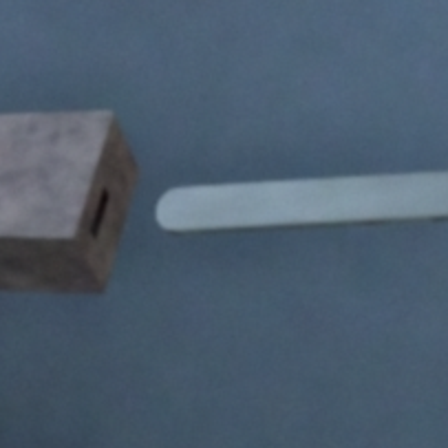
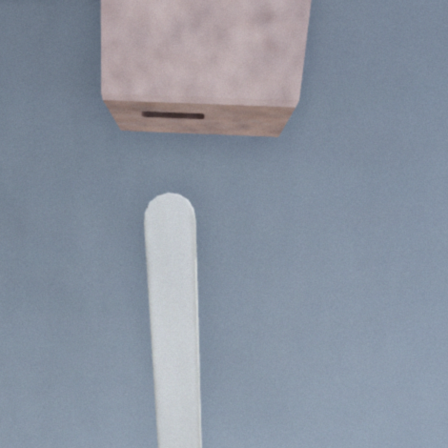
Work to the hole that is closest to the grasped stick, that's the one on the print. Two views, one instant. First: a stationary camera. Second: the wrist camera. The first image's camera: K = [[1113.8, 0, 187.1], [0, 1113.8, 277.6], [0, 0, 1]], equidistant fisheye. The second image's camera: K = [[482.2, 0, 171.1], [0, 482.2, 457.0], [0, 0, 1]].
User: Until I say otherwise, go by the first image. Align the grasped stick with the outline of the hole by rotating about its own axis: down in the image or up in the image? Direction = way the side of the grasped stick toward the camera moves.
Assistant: Up
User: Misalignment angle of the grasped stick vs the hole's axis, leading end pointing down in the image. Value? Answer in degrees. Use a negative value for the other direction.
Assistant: +4
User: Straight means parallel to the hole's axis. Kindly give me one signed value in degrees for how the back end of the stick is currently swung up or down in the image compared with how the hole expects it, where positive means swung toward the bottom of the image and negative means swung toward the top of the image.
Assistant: -4°
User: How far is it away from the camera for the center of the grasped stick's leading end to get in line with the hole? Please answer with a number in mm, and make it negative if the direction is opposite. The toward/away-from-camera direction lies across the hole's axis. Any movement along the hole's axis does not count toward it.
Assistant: +0.4
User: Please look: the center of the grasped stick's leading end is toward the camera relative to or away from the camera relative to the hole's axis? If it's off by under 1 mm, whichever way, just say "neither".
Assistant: neither
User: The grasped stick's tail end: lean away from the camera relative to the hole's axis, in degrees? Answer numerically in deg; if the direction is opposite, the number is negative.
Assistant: +4
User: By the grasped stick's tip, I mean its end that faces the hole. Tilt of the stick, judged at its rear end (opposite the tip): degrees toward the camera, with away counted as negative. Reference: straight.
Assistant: -4°
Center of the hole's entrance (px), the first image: (99, 213)
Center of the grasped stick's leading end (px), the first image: (157, 212)
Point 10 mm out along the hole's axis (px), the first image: (172, 213)
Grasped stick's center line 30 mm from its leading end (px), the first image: (392, 198)
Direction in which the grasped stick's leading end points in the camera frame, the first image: [-0.97, 0.04, 0.26]
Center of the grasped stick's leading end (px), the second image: (168, 193)
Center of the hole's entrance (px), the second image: (172, 115)
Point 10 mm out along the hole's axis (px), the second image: (168, 210)
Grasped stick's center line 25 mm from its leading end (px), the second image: (177, 392)
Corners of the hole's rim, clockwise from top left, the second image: (139, 111), (204, 113), (204, 119), (142, 116)
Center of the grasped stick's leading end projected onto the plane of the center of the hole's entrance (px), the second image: (171, 114)
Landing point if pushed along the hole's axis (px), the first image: (98, 211)
